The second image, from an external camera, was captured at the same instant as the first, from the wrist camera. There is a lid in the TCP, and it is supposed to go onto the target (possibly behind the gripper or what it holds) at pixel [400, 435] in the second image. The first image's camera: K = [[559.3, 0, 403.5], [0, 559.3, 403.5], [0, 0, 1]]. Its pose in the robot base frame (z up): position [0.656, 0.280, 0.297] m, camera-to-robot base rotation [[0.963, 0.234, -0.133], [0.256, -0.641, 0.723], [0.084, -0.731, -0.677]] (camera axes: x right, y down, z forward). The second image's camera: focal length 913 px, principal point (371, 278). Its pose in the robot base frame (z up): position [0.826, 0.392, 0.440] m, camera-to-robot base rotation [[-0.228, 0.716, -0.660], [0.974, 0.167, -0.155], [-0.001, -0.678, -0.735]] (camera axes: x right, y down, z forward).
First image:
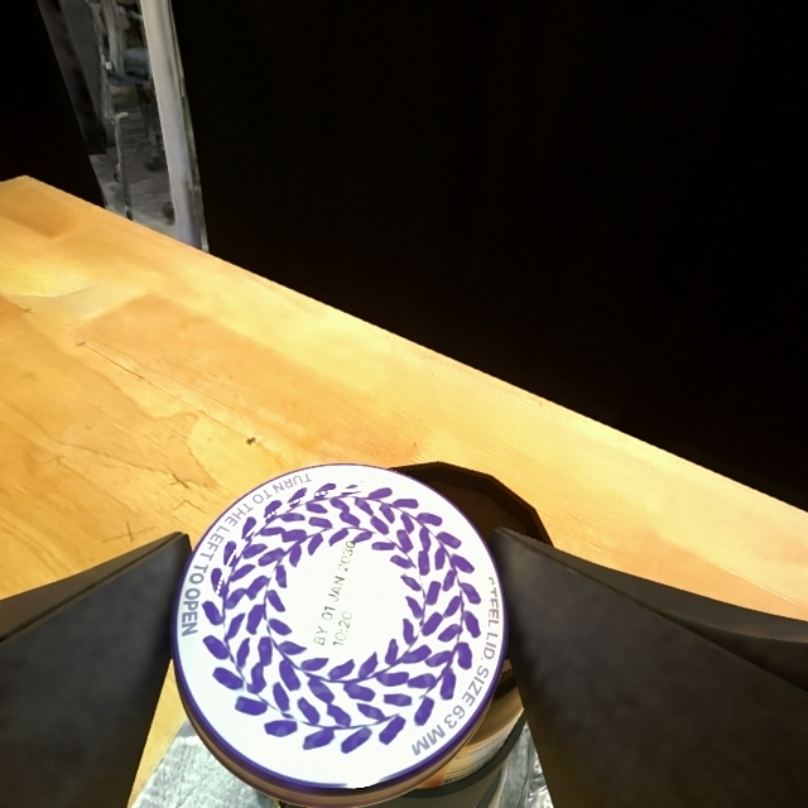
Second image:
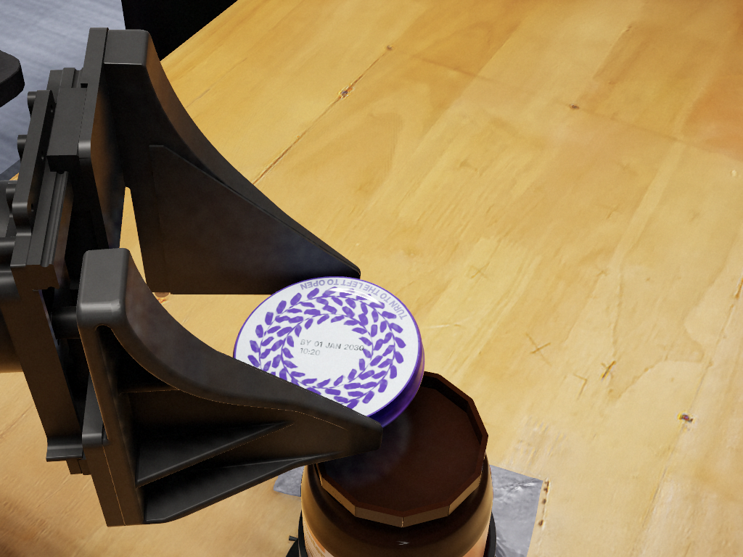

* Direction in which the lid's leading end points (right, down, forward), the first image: [-0.12, 0.68, 0.72]
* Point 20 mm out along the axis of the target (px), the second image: (401, 402)
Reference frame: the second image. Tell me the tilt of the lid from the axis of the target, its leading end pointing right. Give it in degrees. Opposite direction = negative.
4
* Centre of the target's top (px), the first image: (442, 549)
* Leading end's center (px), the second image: (329, 362)
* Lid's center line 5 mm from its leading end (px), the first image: (345, 603)
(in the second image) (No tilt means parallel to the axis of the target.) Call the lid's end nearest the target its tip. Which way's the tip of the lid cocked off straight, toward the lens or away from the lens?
Away
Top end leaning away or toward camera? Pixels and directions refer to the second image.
toward
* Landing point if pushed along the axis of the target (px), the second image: (330, 382)
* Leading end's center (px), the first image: (344, 613)
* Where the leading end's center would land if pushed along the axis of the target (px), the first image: (343, 638)
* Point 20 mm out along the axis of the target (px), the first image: (453, 501)
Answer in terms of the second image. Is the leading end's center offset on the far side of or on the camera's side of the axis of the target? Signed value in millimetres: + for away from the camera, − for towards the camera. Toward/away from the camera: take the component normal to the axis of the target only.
23
